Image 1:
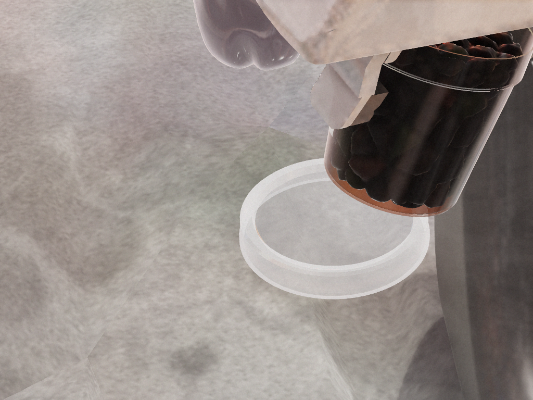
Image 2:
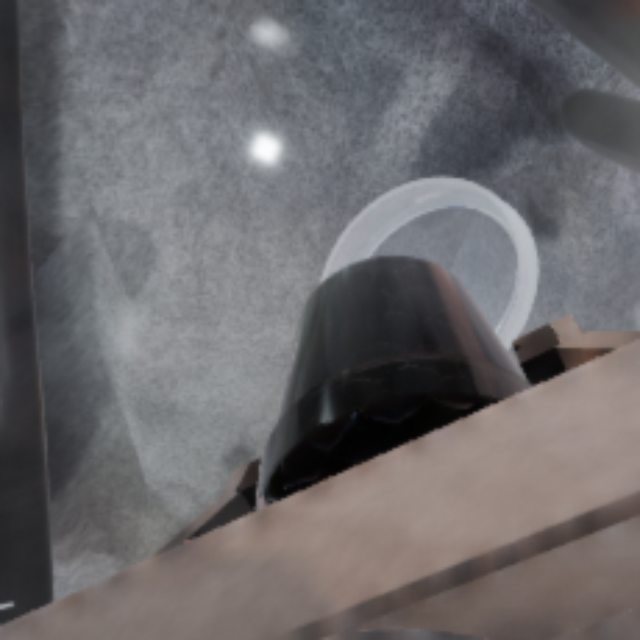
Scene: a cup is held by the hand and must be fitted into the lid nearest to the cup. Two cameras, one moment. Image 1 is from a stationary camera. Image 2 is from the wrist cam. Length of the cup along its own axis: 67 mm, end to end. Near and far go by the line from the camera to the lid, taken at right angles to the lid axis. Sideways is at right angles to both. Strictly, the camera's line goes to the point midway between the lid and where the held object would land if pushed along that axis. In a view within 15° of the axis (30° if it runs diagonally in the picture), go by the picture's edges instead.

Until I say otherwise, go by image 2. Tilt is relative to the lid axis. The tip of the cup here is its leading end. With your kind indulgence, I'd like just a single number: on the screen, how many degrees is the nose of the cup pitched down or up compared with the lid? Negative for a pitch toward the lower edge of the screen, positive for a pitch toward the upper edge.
+16.6°
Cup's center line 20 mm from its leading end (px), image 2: (395, 378)
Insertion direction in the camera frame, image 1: [0.04, 0.79, 0.62]
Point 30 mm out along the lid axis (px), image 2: (495, 350)
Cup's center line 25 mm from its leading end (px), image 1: (409, 121)
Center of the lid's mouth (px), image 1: (333, 212)
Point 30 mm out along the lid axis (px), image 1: (332, 146)
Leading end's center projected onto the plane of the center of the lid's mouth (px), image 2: (375, 320)

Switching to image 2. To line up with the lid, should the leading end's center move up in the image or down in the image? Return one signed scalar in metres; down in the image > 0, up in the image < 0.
-0.0172

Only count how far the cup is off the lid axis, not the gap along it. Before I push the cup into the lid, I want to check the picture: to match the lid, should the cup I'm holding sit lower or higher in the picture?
higher
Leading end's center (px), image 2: (387, 334)

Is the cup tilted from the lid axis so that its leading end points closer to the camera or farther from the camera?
Farther

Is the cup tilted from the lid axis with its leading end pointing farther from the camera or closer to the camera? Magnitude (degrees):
8.5 deg farther
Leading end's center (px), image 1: (389, 180)
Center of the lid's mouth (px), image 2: (442, 303)

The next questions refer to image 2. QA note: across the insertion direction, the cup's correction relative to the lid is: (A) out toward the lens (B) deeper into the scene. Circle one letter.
B
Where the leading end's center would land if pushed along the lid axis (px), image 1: (389, 199)
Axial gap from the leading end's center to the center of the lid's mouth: 0.0088 m

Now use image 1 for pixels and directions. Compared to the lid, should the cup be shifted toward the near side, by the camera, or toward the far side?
Toward the near side, 7.2 mm.

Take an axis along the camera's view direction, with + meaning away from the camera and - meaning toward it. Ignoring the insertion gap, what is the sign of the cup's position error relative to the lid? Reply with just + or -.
+

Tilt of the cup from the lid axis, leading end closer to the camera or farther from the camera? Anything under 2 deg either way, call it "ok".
Closer

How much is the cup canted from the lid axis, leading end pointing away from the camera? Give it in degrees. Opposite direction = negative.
-9.7
